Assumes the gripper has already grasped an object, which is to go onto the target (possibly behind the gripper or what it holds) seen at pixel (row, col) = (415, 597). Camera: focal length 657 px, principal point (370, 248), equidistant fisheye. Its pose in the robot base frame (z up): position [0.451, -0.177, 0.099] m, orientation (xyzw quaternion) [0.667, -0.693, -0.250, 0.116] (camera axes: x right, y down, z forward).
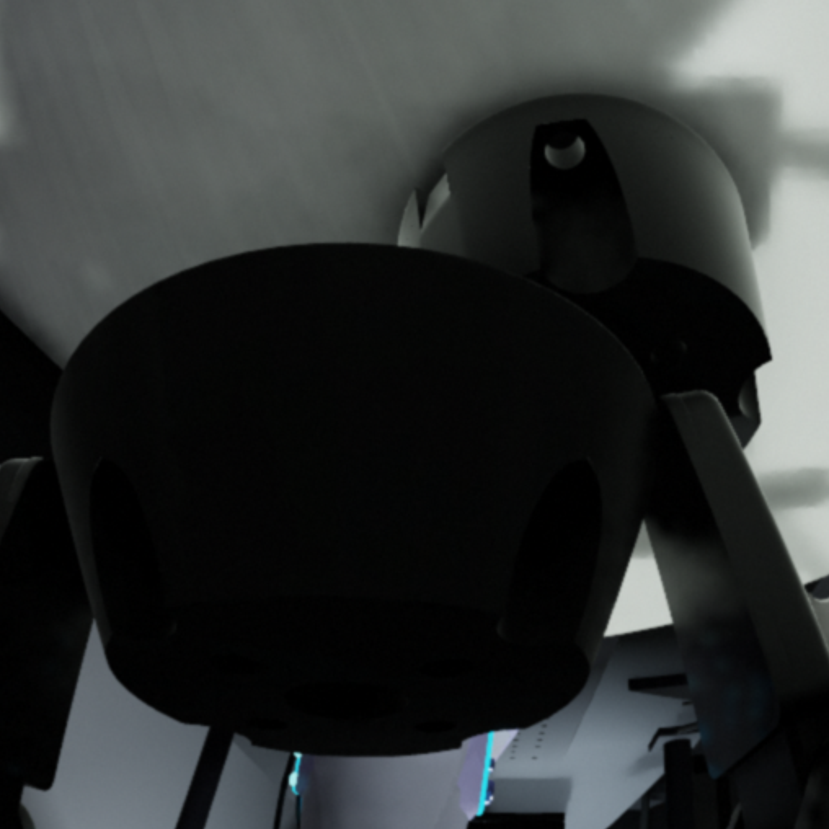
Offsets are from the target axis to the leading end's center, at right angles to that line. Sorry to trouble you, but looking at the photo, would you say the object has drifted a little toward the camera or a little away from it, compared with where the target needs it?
away
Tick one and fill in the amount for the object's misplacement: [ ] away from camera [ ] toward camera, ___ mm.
Away from camera, 3 mm
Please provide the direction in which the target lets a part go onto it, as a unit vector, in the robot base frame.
[0.00, 0.00, -1.00]
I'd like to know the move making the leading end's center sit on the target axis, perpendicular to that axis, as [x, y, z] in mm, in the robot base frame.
[2.6, -29.6, 0.0]
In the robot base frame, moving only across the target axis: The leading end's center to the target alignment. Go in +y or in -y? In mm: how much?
-y, 30 mm
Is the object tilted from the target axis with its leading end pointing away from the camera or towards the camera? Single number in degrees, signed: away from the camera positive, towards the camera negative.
-1
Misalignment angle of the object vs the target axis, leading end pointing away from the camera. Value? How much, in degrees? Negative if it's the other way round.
-1
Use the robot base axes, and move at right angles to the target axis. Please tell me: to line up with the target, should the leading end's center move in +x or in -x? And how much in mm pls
+x, 3 mm
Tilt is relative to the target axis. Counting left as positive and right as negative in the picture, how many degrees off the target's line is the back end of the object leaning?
-9°
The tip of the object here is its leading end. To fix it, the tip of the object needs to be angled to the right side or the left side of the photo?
It needs to be angled to the right side.
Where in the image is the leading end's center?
(353, 509)
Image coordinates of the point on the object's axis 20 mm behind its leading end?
(347, 662)
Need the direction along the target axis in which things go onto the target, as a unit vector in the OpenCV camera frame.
[0.17, -0.50, 0.85]
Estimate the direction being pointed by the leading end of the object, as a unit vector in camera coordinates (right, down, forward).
[0.01, -0.52, 0.85]
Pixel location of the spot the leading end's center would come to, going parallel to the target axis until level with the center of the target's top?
(374, 421)
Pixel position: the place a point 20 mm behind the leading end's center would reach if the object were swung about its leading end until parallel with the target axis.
(315, 657)
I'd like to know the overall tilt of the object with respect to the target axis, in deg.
9 degrees
